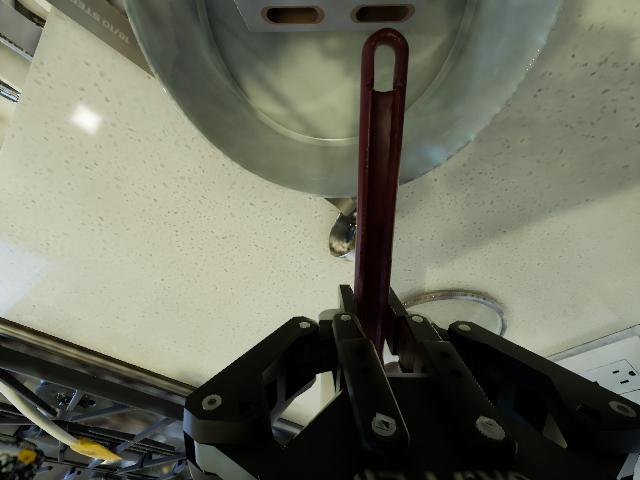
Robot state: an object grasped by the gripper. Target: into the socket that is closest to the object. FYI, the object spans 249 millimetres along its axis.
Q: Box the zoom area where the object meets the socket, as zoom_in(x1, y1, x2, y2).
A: zoom_in(260, 0, 470, 210)
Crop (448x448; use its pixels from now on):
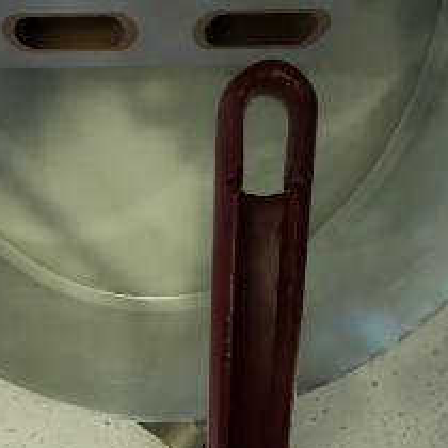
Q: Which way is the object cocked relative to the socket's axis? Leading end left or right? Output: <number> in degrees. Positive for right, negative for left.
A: +1.4
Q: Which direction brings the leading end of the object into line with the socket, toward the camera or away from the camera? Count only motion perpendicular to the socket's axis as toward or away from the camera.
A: away
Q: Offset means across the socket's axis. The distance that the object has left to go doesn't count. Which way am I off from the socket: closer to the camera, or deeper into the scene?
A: Closer to the camera.
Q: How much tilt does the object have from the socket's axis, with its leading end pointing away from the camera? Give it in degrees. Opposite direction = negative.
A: -0.5
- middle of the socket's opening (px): (260, 30)
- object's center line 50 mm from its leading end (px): (254, 325)
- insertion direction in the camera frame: [-0.01, -0.98, -0.21]
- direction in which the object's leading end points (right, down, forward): [0.01, -0.97, -0.23]
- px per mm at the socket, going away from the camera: 2.7
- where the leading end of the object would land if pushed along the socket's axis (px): (271, 16)
